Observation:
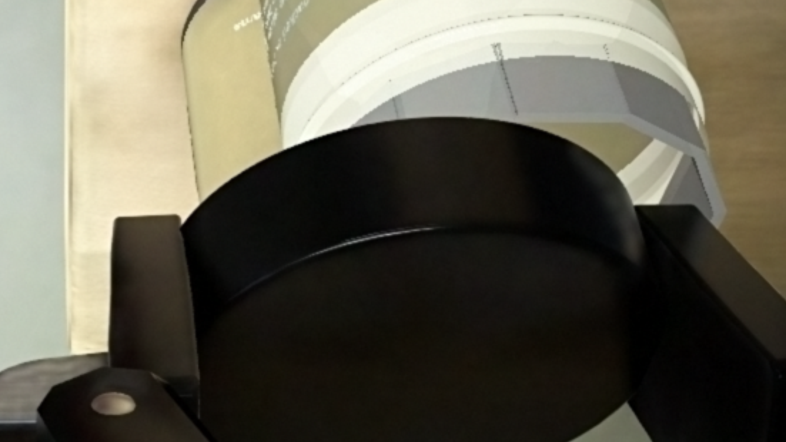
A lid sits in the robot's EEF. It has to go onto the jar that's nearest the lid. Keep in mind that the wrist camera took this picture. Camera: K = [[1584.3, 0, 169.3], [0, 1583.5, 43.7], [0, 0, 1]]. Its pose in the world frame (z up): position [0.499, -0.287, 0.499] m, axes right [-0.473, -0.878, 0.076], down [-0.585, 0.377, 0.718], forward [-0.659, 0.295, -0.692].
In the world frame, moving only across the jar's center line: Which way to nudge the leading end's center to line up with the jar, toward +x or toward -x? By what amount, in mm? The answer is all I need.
-x, 7.1 mm
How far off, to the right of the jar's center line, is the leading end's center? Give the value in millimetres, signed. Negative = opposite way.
-13.1
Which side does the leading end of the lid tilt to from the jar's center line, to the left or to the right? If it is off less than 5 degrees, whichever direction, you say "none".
none
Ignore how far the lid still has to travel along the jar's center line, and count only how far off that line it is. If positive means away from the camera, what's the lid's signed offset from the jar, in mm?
-4.3 mm
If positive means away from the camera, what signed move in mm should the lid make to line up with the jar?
+4.3 mm
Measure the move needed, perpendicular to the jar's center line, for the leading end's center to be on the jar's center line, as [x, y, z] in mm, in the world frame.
[-7.1, -11.9, 0.0]
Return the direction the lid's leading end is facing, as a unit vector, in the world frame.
[0.01, -0.01, -1.00]
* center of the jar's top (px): (518, 246)
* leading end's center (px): (396, 268)
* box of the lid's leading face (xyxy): [161, 114, 635, 393]
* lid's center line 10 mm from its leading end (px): (413, 349)
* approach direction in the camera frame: [-0.08, -0.72, 0.69]
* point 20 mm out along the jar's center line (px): (564, 408)
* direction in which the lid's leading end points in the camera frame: [-0.07, -0.72, 0.69]
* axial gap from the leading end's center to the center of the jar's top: 2.4 mm
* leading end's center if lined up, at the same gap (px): (523, 264)
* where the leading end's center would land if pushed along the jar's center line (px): (393, 250)
